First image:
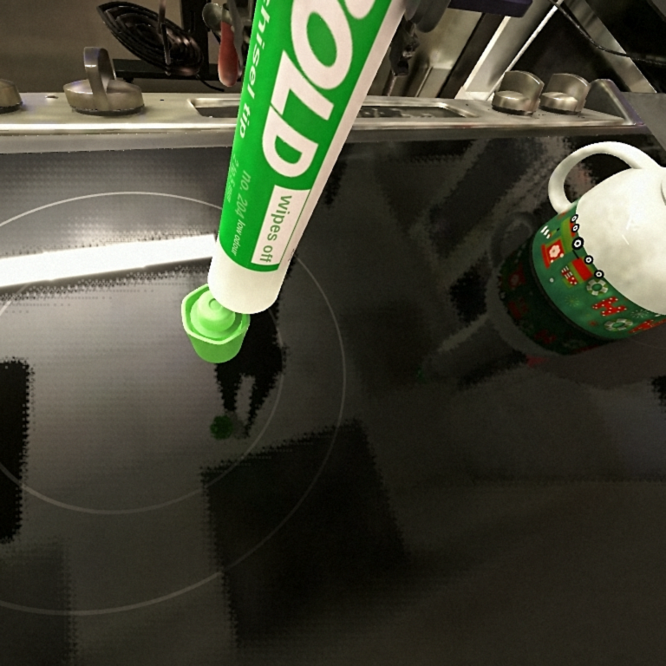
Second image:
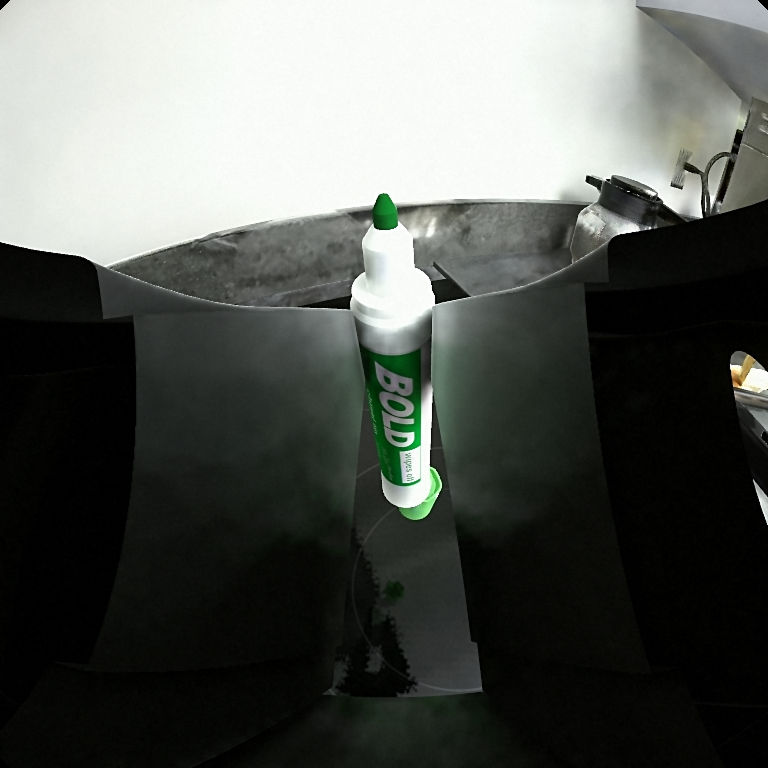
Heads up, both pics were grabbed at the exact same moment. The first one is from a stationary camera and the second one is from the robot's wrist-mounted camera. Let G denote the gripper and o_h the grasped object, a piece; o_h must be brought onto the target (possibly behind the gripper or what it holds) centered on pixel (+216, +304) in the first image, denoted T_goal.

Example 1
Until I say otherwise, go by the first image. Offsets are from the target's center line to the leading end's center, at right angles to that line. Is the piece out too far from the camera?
Yes
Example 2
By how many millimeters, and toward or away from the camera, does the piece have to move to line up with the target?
5.3 mm toward the camera.
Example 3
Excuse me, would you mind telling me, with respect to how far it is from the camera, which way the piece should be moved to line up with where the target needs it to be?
Nearer the camera
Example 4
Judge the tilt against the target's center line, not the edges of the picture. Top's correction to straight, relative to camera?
3° toward the camera.
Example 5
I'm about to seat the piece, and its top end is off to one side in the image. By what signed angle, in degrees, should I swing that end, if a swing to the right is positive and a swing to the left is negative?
-6°
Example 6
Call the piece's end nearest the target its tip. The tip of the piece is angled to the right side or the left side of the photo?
It is angled to the left side.
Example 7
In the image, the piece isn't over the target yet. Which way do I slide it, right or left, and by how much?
Left, 7.2 mm
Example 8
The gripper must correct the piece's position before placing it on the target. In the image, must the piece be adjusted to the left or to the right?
To the left
